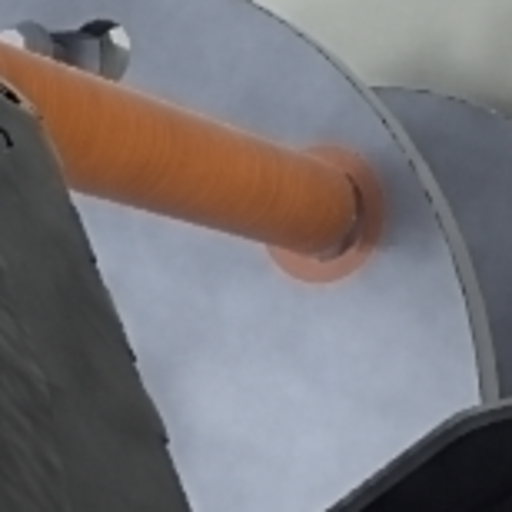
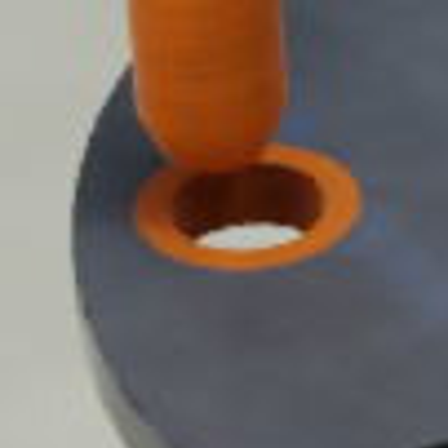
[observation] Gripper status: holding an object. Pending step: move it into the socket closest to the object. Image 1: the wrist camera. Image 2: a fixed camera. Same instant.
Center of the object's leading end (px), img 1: (324, 210)
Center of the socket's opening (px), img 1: (320, 213)
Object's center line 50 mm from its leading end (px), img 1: (122, 145)
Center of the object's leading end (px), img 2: (216, 144)
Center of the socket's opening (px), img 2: (247, 205)
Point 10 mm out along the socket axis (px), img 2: (239, 99)
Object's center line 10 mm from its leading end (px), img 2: (206, 36)
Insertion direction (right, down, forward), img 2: [0.04, 0.78, 0.62]
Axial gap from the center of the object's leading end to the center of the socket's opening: 5 mm
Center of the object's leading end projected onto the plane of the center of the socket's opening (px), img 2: (220, 194)
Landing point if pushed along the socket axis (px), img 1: (340, 215)
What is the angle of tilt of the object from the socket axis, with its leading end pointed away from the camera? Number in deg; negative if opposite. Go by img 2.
0
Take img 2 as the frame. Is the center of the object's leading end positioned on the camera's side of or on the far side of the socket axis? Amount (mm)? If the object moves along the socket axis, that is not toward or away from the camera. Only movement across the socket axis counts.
Far side, 2 mm
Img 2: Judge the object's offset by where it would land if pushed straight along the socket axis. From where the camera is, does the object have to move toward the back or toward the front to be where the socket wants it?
front
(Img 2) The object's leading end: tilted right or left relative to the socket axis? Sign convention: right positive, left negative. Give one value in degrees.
+1
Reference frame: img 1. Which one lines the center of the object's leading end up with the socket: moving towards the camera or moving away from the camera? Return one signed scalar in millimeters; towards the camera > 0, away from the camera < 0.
-3
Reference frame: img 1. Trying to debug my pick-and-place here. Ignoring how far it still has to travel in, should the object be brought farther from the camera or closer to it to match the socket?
Farther
